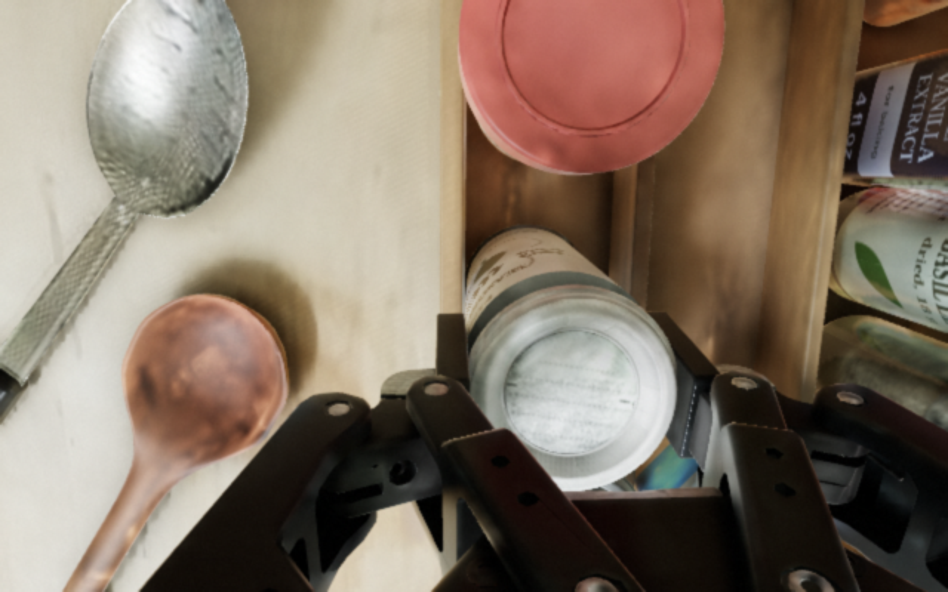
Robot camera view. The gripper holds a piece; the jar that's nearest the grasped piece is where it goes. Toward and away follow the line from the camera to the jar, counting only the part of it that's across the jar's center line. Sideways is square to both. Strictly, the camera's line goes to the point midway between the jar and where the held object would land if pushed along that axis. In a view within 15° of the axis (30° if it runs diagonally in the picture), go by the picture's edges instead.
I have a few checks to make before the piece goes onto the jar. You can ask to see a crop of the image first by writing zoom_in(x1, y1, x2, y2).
zoom_in(390, 150, 770, 530)
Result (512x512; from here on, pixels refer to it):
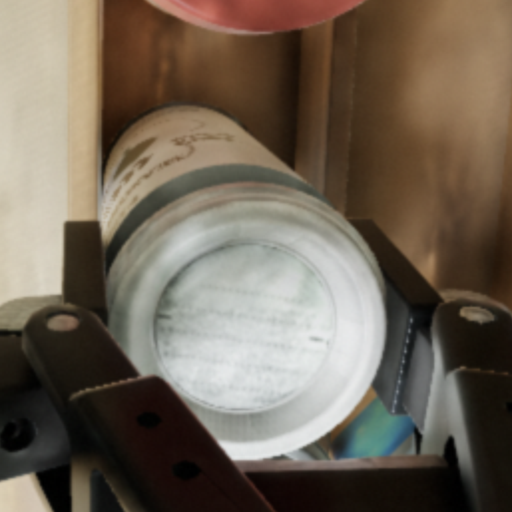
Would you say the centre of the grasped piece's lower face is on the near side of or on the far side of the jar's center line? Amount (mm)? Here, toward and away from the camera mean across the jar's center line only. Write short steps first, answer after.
Leading end at [241, 322], jar at [232, 298]
Gap along the axis ≈ 7.1 mm
Pushed straight on, it lands at [236, 308]
Its miss has a component of 11.2 px to the far side
Scale that way ≈ 5.23 px/mm
Offset = 11.2 / 5.23 = 2.1 mm
So: 2.1 mm to the far side
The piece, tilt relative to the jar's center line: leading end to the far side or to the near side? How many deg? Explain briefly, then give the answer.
Leading end at [241, 322]
10 mm back along its center line: [252, 347]
If it were straight, that would be at [250, 343]
The difference has a component of 4.3 px to the far side
At about 5.8 px/mm, that's 4.3 / 5.8 = 0.7 mm
Its rear end leans asin(0.7 / 10) = 4° that way, so its leading end points to the near side
So: 4 degrees to the near side
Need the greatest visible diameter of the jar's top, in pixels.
272
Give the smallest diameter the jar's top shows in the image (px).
255
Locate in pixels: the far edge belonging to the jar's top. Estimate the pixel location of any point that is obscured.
[280, 415]
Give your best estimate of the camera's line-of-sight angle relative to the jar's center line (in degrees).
20
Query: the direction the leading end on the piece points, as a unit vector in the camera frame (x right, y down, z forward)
[-0.03, -0.26, 0.96]
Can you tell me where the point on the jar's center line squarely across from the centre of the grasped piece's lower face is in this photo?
[237, 311]
